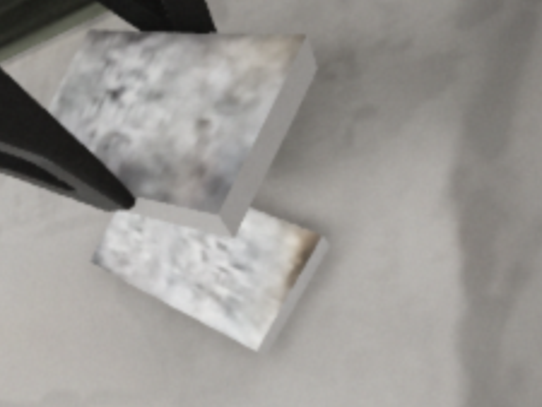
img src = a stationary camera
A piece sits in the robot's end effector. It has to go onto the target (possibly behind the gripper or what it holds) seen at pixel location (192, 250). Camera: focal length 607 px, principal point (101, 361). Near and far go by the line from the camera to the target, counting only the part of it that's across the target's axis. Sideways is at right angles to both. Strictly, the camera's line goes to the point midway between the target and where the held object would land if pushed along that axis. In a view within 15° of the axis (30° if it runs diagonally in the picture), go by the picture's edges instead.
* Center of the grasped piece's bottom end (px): (162, 136)
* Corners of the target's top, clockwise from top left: (139, 164), (324, 234), (256, 352), (88, 262)
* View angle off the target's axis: 31°
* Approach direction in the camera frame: [0.54, 0.17, 0.83]
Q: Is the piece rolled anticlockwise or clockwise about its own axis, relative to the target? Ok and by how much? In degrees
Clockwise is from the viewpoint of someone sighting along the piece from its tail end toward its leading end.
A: Anticlockwise, 8°
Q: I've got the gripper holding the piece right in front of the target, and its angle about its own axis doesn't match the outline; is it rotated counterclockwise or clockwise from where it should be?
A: It's rotated 8° counterclockwise from where it should be.
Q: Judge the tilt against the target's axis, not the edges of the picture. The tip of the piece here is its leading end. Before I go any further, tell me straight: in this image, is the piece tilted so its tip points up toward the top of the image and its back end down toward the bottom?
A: No
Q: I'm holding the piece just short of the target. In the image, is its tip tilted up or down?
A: Down
